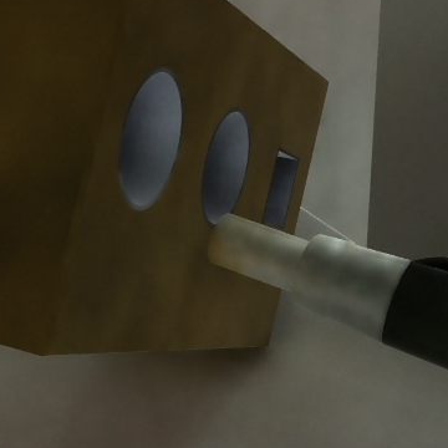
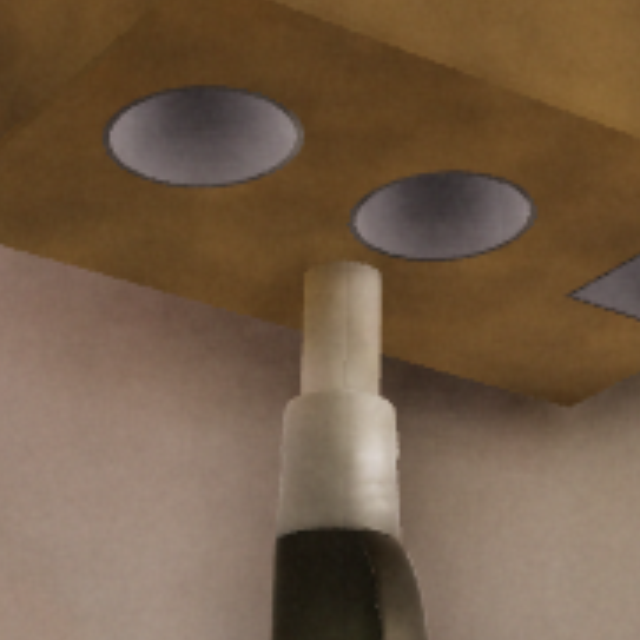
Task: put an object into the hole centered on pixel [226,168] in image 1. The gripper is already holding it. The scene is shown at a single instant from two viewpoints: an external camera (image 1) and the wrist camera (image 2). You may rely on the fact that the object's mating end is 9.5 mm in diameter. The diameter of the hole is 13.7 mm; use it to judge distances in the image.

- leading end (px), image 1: [218, 237]
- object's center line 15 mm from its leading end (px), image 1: [337, 280]
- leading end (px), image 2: [342, 273]
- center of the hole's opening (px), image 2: [442, 217]
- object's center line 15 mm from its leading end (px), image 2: [341, 452]
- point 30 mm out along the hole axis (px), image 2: [470, 578]
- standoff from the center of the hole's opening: 2 mm
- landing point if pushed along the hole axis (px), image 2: [341, 247]
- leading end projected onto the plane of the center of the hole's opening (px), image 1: [200, 233]
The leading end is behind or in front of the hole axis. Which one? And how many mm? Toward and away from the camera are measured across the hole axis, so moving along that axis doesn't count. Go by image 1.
4 mm in front
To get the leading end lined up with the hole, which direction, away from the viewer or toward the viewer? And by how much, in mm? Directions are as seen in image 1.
4 mm away
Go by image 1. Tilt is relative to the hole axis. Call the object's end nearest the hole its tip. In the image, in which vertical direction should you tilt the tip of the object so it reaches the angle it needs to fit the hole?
Down
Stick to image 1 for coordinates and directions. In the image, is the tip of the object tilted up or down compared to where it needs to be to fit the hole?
up
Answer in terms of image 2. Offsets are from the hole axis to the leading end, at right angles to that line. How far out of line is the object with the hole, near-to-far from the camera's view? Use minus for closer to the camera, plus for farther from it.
+4 mm
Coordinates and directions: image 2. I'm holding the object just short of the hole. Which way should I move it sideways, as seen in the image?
Right.
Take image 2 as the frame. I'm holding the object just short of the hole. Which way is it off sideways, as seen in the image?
Left.
